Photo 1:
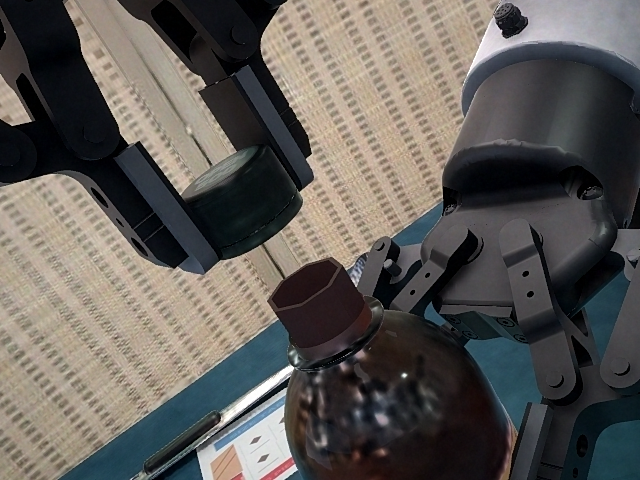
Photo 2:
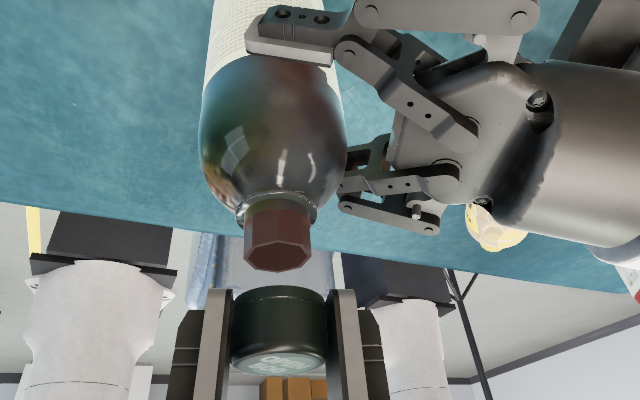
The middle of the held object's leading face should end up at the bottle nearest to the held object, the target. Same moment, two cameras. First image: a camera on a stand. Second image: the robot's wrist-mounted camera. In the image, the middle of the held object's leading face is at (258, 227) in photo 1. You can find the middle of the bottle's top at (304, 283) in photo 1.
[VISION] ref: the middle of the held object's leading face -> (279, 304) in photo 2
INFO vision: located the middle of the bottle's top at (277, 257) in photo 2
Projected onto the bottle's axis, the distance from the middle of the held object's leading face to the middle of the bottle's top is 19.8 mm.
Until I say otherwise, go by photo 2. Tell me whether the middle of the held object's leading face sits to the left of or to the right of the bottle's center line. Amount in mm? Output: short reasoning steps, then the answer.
Leading end at (279, 304), bottle at (277, 257)
Gap along the axis ≈ 19.8 mm
Pushed straight on, it lands at (278, 250)
Its miss has a component of 0.6 px to the right
Scale that way ≈ 2.8 px/mm
Offset = 0.6 / 2.8 = 0.2 mm
Answer: 0.2 mm right
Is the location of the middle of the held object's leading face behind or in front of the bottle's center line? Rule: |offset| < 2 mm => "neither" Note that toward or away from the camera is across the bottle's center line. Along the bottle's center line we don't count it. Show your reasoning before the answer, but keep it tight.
Photo 2: leading end at (279, 304), bottle at (277, 257)
Photo 1: leading end at (258, 227), bottle at (304, 283)
Let g be the gap along the axis, d the offset away from photo 2's camera, and s the offset to the right in photo 2
s ≈ 0.2 mm
In photo 2 it looks 15.0 mm out along the axis: 0.88 g + 0.47 d = 15.0
In photo 1 it looks 20.1 mm out along the axis: 0.92 g - 0.35 d + 0.18 s = 20.1
Solving: g = 19.8 mm, d = -5.2 mm
Answer: In front
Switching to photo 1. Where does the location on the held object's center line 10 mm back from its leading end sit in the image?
(238, 198)
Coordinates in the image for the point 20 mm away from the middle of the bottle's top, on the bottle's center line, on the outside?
(267, 226)
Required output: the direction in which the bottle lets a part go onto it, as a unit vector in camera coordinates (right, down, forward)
[0.49, 0.80, 0.35]
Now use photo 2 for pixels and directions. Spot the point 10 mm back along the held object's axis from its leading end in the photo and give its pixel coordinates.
(279, 335)
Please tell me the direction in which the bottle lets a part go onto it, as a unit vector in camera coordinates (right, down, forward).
[-0.08, -0.80, 0.59]
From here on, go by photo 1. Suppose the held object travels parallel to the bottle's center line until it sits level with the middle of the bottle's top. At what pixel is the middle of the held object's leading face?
(294, 282)
